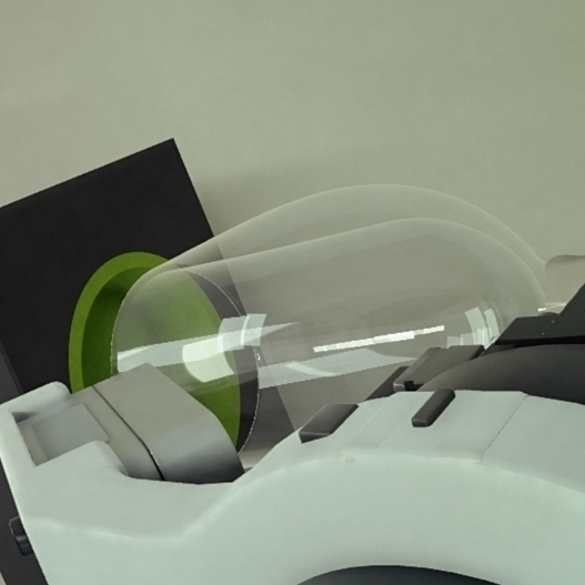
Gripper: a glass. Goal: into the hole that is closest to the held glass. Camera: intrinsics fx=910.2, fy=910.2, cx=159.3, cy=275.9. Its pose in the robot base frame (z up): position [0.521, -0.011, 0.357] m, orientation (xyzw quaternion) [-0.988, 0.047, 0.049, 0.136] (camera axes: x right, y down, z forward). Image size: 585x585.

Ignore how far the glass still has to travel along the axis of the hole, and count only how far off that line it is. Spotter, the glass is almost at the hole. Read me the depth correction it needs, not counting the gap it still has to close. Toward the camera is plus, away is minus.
-8 mm
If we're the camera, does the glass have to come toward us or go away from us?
away from us
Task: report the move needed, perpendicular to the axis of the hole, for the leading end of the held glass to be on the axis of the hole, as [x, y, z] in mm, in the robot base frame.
[4.5, 1.7, -6.5]
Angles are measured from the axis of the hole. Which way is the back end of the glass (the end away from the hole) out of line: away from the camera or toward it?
Toward it
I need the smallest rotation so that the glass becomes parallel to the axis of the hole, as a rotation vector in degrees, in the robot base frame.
[-2, 5, 2]
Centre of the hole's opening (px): (163, 377)
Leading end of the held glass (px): (190, 370)
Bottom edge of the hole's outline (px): (188, 490)
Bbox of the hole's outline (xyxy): [81, 267, 231, 493]
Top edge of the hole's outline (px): (138, 267)
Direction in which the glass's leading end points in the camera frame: [-0.70, 0.20, 0.68]
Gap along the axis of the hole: 16 mm
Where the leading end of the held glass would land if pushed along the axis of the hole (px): (144, 381)
